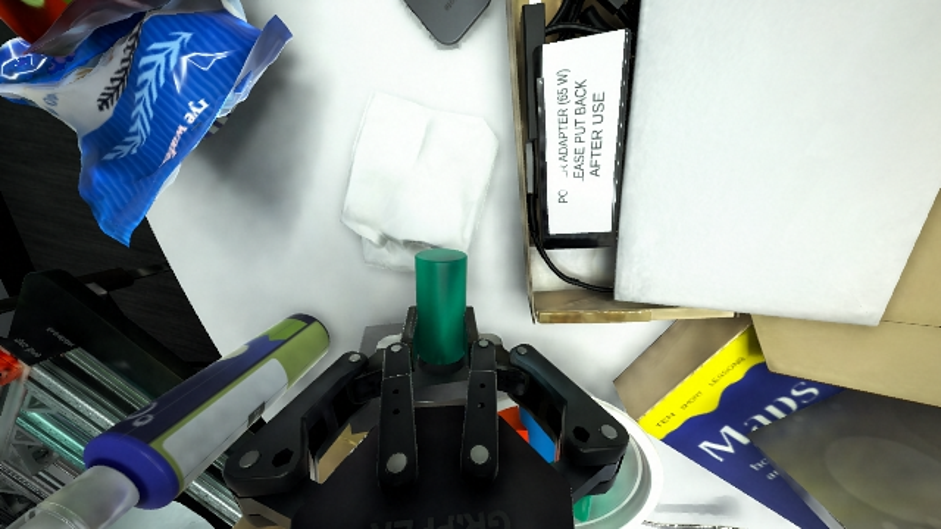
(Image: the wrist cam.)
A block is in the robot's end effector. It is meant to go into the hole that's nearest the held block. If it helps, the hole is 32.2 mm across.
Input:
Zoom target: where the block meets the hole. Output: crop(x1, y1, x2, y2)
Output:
crop(340, 220, 510, 390)
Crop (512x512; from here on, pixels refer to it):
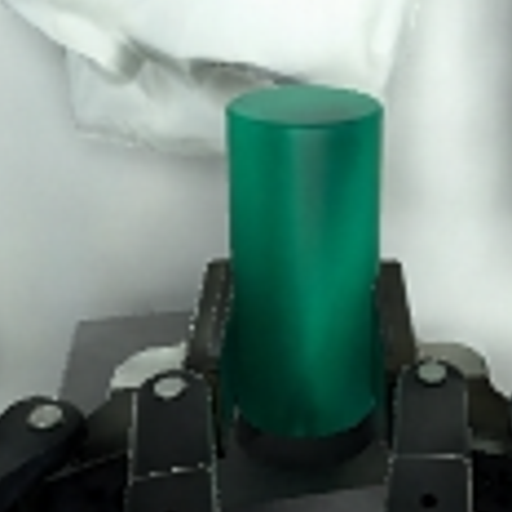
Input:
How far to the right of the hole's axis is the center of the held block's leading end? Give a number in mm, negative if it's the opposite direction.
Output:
+0.1
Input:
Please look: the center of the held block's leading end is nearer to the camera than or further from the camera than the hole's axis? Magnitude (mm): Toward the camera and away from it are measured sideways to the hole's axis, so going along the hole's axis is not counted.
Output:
0.1 mm further
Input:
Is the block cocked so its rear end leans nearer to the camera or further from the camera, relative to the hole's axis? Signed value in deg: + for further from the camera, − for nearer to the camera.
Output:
0
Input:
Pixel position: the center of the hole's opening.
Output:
(306, 422)
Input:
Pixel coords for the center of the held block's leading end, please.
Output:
(306, 395)
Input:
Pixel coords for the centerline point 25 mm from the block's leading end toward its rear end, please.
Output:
(306, 292)
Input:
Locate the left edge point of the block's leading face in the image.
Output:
(235, 398)
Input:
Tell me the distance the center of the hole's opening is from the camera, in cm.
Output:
19.9 cm
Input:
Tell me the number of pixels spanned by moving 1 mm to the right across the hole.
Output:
4.5
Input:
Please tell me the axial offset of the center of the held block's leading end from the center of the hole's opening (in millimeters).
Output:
7.0
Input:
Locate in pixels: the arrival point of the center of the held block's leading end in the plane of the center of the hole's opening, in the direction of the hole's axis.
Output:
(306, 422)
